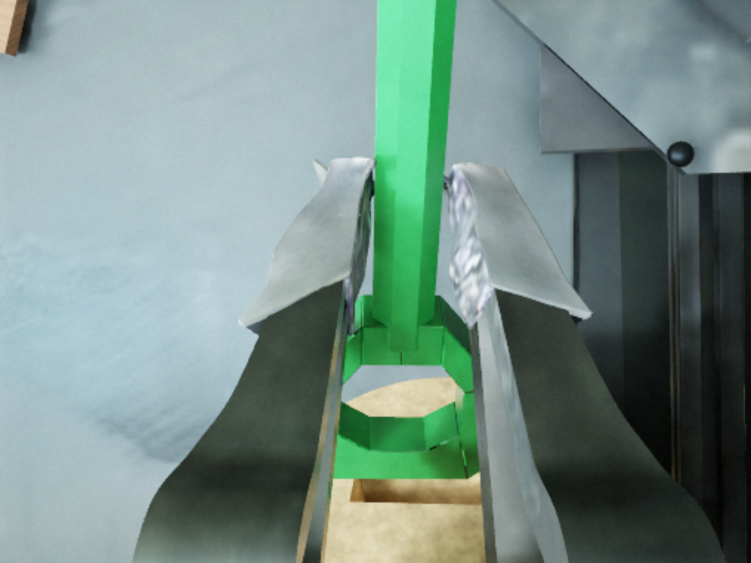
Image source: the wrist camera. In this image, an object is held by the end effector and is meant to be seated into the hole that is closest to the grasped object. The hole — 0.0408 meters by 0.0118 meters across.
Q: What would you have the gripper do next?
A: Swing the object's back end 9 degrees to the left, pivoting on its leading end. Roll it 9 degrees clockwise, as seen from its back end. Shift the object 7.8 mm to the right and 7.6 mm away from the viewer. Then slide it straight in.
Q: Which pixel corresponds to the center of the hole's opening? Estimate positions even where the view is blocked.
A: (432, 485)
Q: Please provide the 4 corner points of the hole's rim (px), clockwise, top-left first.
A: (356, 465), (515, 468), (515, 505), (349, 501)
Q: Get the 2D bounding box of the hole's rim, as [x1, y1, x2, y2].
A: [349, 465, 515, 505]
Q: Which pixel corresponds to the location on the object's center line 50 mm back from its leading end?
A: (403, 280)
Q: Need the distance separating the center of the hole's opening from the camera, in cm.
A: 20.1 cm
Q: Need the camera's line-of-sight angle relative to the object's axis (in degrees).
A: 43 degrees
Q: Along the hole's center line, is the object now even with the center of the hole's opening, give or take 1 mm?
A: no
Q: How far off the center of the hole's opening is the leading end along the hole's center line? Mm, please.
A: 18.2 mm
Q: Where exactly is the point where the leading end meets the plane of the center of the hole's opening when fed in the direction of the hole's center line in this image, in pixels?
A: (404, 513)
